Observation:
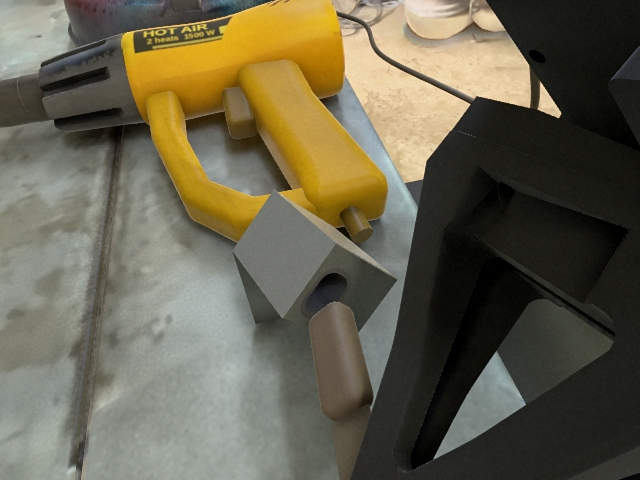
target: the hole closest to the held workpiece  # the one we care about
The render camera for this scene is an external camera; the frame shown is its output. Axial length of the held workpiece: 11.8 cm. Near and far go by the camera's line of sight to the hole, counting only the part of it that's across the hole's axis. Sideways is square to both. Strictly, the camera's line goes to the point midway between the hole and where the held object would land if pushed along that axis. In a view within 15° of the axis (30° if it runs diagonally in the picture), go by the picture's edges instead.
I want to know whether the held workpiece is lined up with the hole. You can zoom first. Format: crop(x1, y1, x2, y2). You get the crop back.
crop(250, 240, 490, 480)
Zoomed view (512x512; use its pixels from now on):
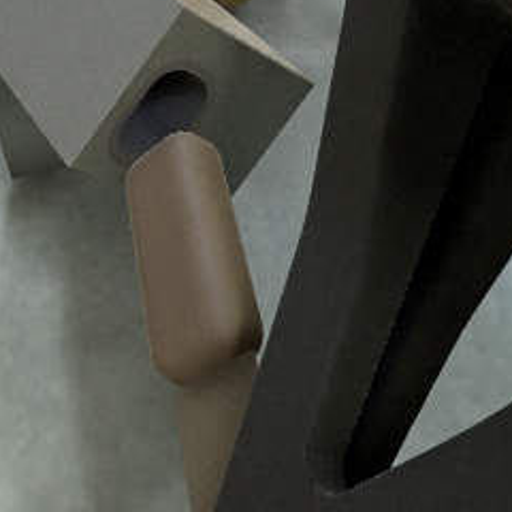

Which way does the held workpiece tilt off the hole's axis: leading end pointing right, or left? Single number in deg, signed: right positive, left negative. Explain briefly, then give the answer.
Leading end at [169, 152]
30 mm back along its center line: [207, 349]
If it were straight, that would be at [299, 297]
The difference has a component of 103.4 px left
At about 8.5 px/mm, that's 103.4 / 8.5 = 12.2 mm
Its back end leans asin(12.2 / 30) = 24° that way, so its leading end points right
Final answer: 24
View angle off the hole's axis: 48°
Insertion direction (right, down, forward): [-0.50, -0.45, 0.74]
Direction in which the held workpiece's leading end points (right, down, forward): [-0.14, -0.65, 0.75]

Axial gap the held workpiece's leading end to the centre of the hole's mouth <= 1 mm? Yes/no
No
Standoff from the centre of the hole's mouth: 7.0 mm
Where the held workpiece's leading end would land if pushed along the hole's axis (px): [145, 125]
